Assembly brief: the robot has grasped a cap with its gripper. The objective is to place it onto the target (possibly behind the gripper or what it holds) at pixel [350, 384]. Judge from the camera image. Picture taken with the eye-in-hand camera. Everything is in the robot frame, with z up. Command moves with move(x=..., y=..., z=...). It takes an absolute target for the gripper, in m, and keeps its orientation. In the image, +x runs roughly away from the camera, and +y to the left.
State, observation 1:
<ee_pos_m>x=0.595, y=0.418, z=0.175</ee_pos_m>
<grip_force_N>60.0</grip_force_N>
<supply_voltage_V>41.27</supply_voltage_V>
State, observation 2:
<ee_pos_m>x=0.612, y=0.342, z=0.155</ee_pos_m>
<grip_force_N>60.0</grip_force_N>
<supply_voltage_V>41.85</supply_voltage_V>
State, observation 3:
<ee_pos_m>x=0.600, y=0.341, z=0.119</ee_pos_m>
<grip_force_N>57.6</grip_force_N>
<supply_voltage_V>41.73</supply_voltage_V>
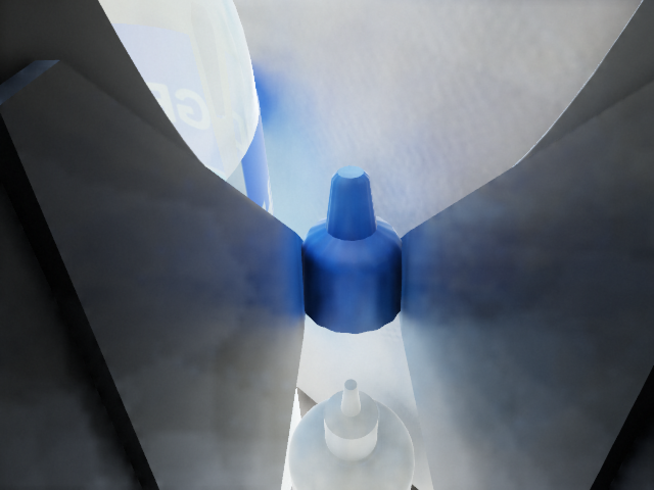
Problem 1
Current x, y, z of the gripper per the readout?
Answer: x=0.600, y=0.341, z=0.119
